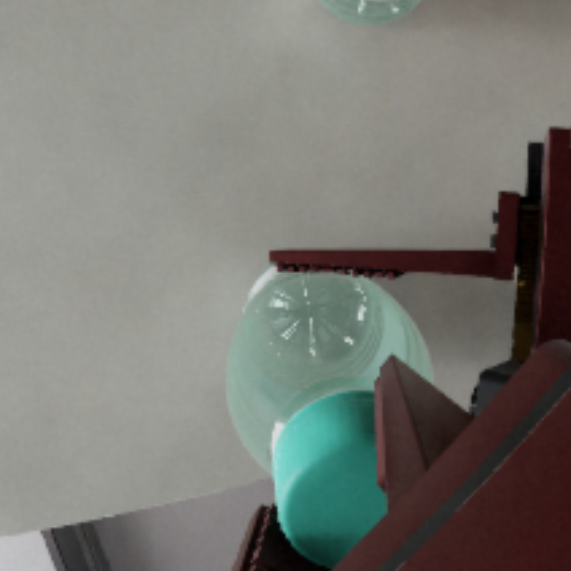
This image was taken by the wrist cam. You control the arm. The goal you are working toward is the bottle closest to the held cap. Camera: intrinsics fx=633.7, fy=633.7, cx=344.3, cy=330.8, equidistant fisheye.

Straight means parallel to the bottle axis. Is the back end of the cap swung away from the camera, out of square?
Yes
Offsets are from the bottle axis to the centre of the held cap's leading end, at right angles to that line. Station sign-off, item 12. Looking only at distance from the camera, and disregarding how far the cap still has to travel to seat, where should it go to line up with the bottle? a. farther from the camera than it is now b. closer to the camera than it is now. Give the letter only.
a
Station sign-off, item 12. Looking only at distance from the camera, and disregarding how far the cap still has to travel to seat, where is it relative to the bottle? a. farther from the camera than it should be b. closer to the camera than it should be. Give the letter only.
b
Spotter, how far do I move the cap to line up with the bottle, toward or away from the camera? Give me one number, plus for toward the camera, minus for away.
-2 mm
